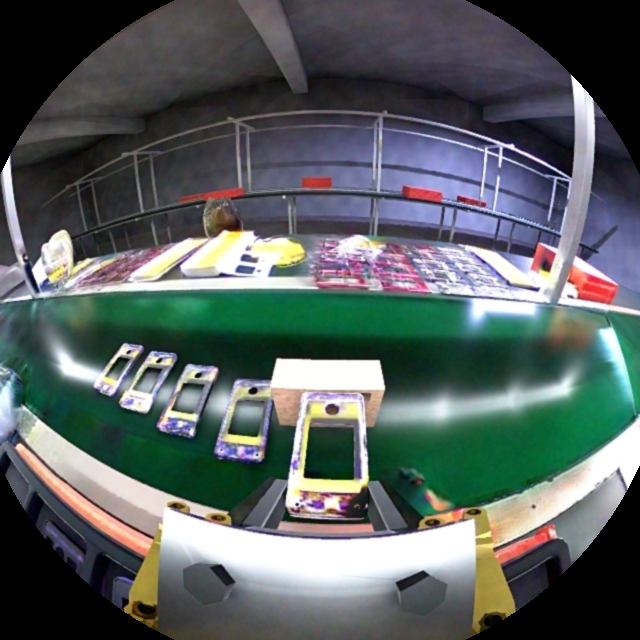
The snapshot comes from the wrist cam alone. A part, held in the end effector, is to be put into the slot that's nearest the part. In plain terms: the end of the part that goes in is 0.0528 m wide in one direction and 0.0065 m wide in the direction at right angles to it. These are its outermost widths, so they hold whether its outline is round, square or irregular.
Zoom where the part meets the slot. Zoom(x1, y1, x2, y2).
zoom(230, 360, 430, 560)
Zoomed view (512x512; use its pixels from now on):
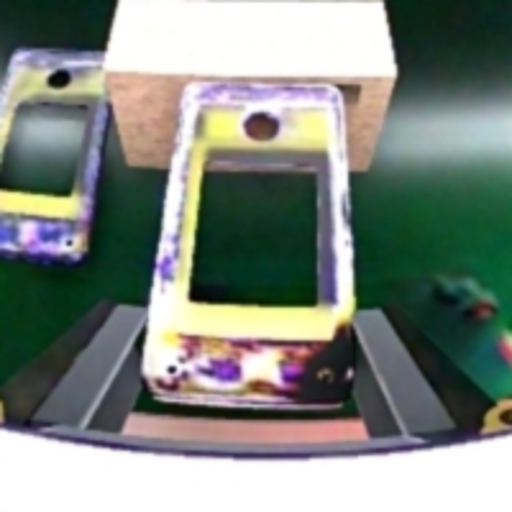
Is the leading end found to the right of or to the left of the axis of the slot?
left
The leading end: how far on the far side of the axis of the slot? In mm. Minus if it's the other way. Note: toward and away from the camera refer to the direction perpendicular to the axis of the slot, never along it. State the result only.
-6
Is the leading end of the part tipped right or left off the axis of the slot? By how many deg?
right, 2 degrees
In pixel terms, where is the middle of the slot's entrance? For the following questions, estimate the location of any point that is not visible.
(276, 94)
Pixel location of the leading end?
(262, 88)
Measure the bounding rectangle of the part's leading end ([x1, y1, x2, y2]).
[188, 80, 337, 95]
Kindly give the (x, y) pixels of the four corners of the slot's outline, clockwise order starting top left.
(191, 82), (362, 84), (357, 104), (193, 102)
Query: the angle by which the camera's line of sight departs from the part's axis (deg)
52 degrees
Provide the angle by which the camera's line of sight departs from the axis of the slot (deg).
53 degrees
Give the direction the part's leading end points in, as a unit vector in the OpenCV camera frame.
[0.07, -0.56, 0.83]
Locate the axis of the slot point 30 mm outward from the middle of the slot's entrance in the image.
(277, 169)
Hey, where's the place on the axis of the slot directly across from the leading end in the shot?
(276, 98)
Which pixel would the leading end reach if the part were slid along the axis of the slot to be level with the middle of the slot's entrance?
(262, 85)
